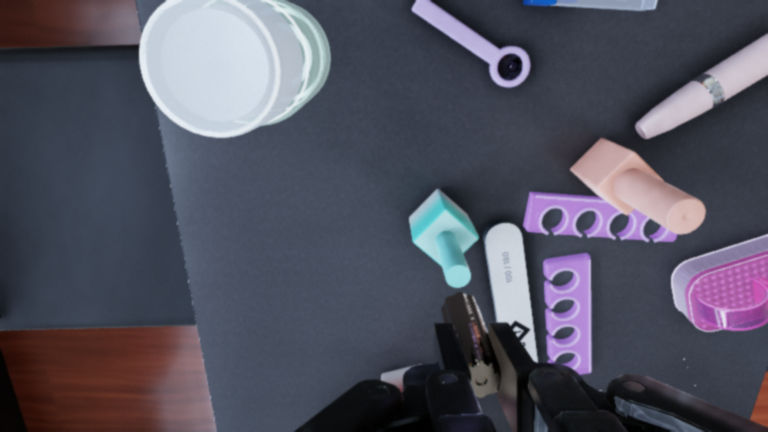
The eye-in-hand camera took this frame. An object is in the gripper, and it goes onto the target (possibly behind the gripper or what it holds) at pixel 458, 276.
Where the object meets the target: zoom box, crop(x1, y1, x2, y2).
crop(390, 260, 530, 400)
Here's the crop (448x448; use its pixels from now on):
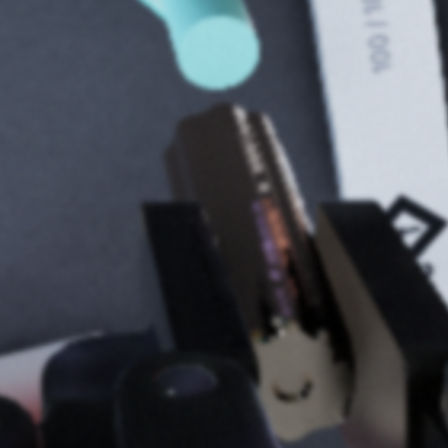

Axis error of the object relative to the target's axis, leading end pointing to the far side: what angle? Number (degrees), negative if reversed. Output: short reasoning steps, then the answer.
Leading end at (223, 155)
30 mm back along its center line: (265, 297)
If it were straight, that would be at (267, 303)
The difference has a component of 6.1 px to the near side
At about 7.5 px/mm, that's 6.1 / 7.5 = 0.8 mm
Its tail end leans asin(0.8 / 30) = 2° that way, so its leading end points to the far side
=> 2

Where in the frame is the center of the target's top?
(218, 52)

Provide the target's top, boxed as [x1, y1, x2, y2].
[177, 15, 259, 88]

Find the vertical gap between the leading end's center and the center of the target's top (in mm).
25.0

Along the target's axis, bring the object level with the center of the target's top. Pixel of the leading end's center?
(195, 62)

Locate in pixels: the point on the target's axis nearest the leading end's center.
(249, 145)
